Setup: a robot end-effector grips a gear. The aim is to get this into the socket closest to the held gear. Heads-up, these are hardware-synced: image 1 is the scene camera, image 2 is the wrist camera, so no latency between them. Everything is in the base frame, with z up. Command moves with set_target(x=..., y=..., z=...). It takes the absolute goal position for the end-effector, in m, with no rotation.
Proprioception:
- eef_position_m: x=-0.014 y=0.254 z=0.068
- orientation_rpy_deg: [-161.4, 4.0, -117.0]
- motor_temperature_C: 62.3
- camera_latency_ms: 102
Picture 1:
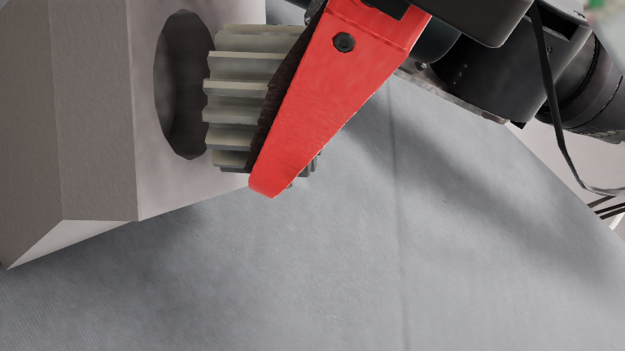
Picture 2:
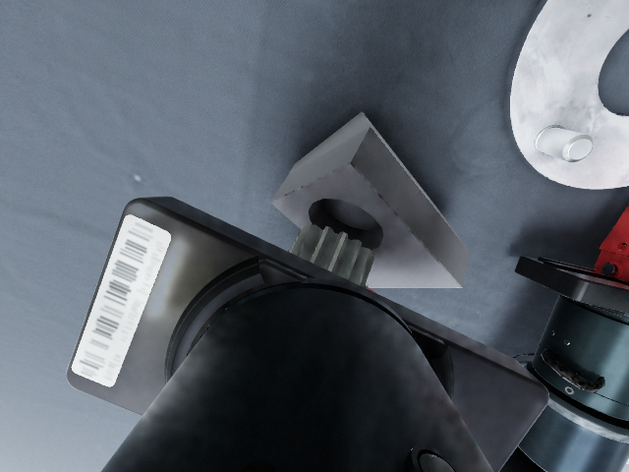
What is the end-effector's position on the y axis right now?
0.254 m
